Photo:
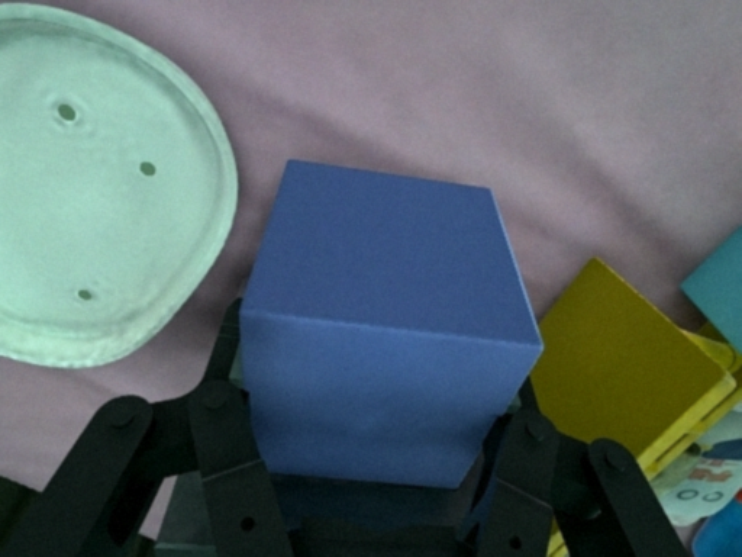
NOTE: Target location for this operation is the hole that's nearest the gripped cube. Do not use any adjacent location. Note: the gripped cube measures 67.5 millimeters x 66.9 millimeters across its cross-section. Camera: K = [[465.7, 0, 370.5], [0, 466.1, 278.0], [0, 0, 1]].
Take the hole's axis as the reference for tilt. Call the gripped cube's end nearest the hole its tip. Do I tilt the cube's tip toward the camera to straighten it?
Yes.
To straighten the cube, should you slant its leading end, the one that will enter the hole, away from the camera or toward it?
toward
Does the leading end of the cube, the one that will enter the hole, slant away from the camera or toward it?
away
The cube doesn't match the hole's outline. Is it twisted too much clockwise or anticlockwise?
clockwise
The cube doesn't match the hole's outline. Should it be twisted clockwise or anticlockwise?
anticlockwise
